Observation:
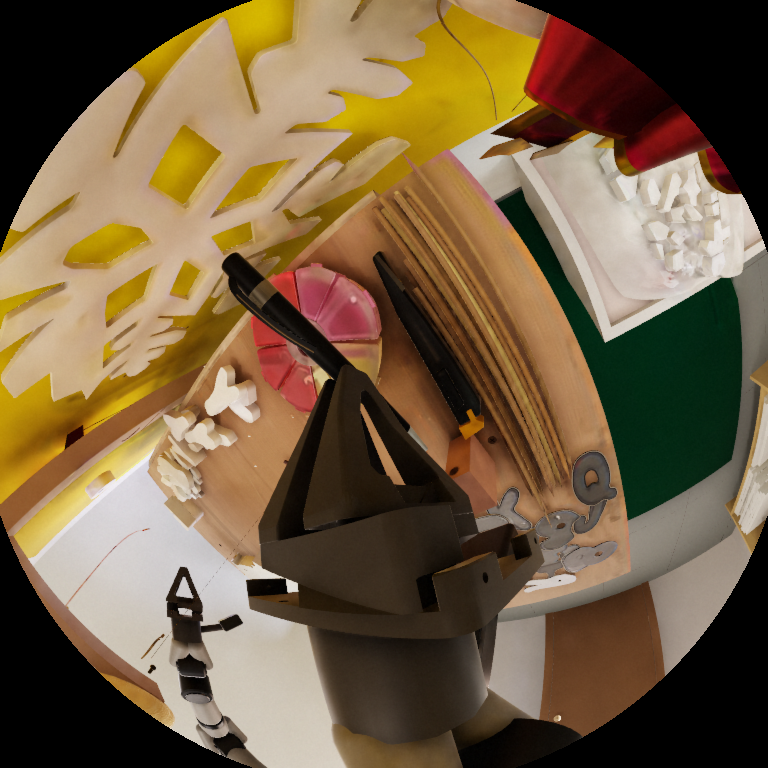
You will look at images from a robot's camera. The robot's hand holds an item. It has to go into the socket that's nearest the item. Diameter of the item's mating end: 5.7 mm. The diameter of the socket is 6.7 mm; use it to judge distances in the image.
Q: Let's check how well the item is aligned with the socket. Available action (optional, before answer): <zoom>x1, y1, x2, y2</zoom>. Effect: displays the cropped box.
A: <zoom>360, 400, 460, 500</zoom>
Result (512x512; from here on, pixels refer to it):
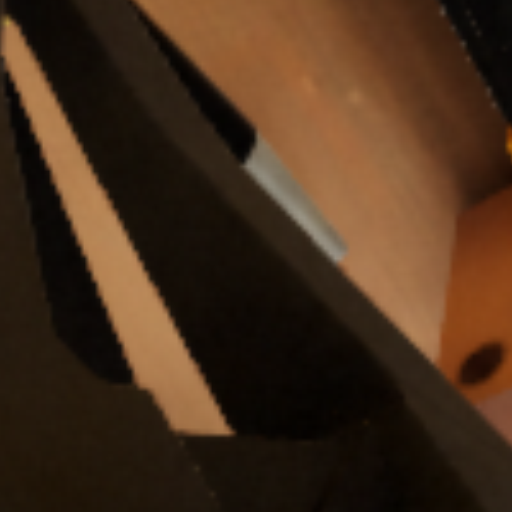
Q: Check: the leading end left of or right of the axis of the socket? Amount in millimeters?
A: Left, 4.2 mm
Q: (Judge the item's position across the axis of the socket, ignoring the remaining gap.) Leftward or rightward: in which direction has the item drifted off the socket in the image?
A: Leftward
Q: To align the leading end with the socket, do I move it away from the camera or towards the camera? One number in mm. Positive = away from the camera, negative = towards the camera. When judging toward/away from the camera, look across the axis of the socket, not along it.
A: +2.6
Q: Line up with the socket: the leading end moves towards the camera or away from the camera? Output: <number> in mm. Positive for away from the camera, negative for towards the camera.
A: +2.6
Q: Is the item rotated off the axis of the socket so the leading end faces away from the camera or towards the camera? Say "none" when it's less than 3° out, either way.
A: Away
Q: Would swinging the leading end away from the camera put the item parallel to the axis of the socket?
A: No
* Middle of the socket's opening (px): [481, 364]
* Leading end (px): [342, 258]
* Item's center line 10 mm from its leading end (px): [287, 208]
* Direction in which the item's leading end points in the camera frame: [0.67, 0.66, 0.33]
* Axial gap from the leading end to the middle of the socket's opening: 24.5 mm
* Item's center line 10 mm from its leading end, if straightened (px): [288, 196]
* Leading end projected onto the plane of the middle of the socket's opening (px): [462, 395]
